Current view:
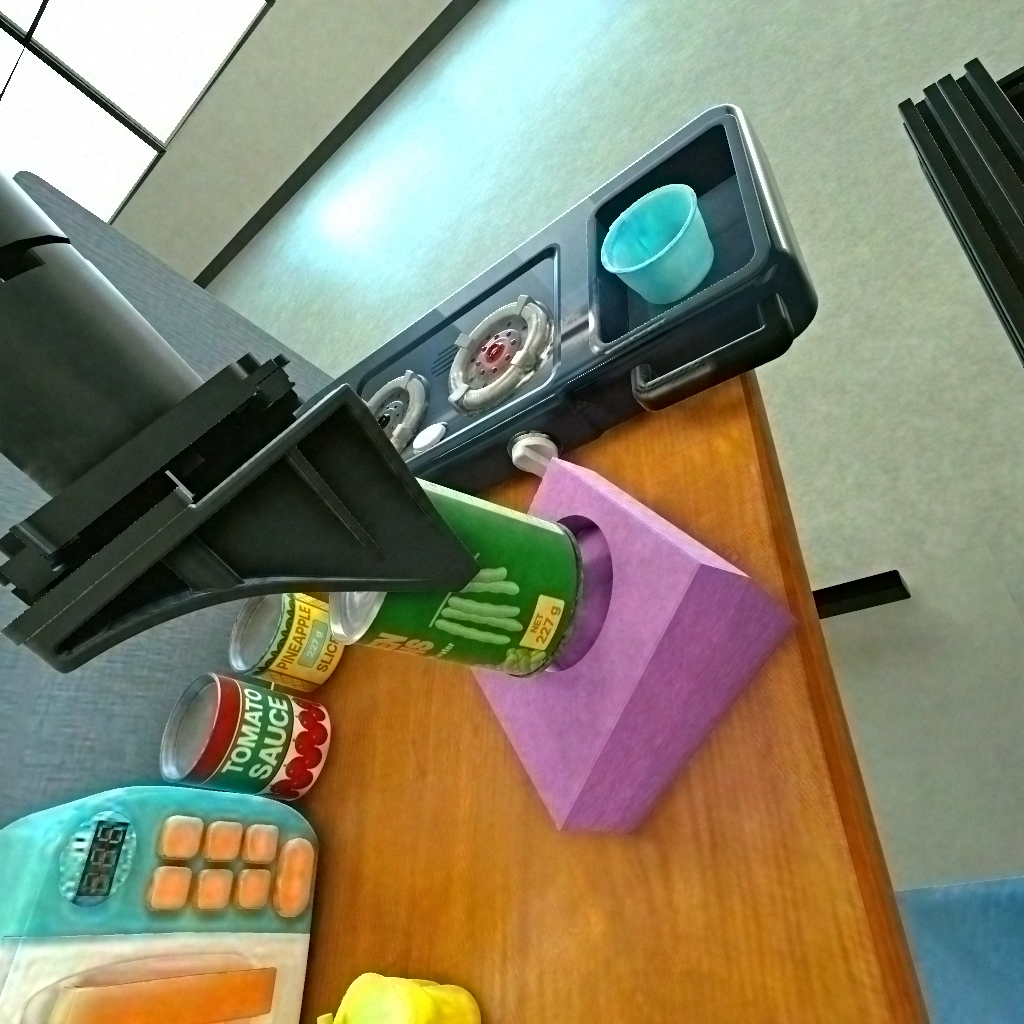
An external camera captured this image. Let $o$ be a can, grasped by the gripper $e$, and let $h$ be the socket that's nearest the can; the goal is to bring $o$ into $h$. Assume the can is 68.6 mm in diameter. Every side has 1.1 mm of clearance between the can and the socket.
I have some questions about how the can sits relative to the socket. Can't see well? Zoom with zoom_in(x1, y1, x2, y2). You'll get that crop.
zoom_in(380, 420, 740, 780)
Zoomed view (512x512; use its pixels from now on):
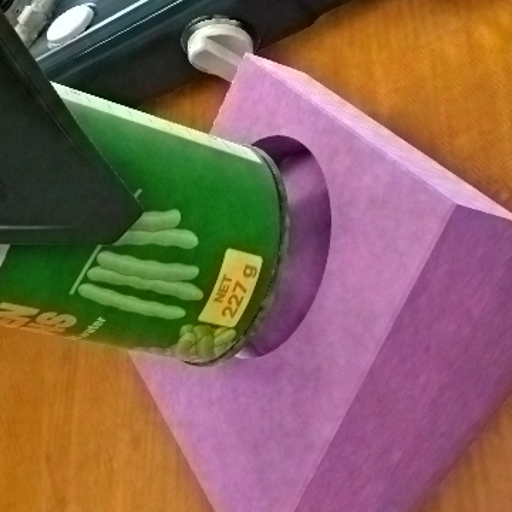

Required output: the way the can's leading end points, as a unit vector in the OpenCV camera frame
[0.84, 0.28, 0.46]

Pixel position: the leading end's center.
(220,253)

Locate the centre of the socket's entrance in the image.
(256,243)

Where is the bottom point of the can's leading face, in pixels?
(192,364)

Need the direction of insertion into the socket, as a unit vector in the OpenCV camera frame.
[0.84, 0.24, 0.49]

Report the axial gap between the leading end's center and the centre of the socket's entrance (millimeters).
14

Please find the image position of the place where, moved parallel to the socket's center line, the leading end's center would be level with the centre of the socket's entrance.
(256,261)

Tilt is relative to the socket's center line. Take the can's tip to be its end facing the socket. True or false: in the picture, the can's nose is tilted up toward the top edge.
False

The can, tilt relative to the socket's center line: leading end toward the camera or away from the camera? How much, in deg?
1° toward

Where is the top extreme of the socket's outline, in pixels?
(279,135)

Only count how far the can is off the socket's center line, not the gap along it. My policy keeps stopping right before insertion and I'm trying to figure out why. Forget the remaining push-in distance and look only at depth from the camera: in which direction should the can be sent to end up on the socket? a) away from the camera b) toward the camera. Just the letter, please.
a
